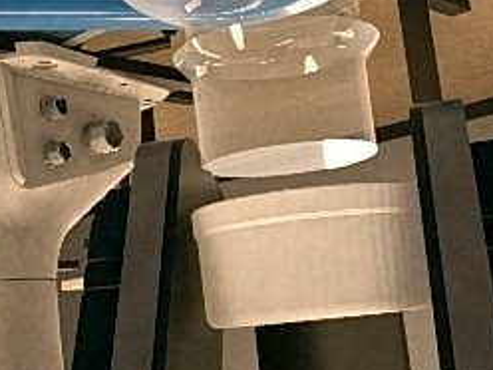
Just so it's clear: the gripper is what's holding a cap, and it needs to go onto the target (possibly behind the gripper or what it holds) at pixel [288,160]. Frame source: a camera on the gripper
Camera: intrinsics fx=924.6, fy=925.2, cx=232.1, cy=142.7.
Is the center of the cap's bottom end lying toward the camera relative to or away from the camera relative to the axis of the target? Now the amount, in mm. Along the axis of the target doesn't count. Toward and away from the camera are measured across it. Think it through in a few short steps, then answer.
Leading end at (306, 203), target at (288, 160)
Gap along the axis ≈ 7.3 mm
Pushed straight on, it lands at (300, 148)
Its miss has a component of 9.9 px toward the camera
Scale that way ≈ 1.28 px/mm
Offset = 9.9 / 1.28 = 7.7 mm
Answer: 7.7 mm toward
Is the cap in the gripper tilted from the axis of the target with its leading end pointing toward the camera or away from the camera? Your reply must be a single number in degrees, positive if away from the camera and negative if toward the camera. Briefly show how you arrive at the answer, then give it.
If it were straight, the cap would be seen about 83° from end-on
It's seen about 83° from end-on
Its tail end leans 83 - 83 = 0°
Answer: 0
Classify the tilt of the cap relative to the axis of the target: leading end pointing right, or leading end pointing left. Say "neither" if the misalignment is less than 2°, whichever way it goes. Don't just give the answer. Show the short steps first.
Leading end at (306, 203)
10 mm back along its center line: (315, 279)
If it were straight, that would be at (316, 279)
The difference has a component of 0.7 px left
At about 7.75 px/mm, that's 0.7 / 7.75 = 0.1 mm
Its tail end leans asin(0.1 / 10) = 1° that way, so its leading end points right
Answer: neither
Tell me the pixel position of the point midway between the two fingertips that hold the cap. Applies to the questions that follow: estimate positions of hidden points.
(310, 195)
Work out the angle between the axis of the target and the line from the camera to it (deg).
80
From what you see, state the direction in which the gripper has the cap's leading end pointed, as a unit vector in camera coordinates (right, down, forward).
[-0.10, -0.98, 0.19]
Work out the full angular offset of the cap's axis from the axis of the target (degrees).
1
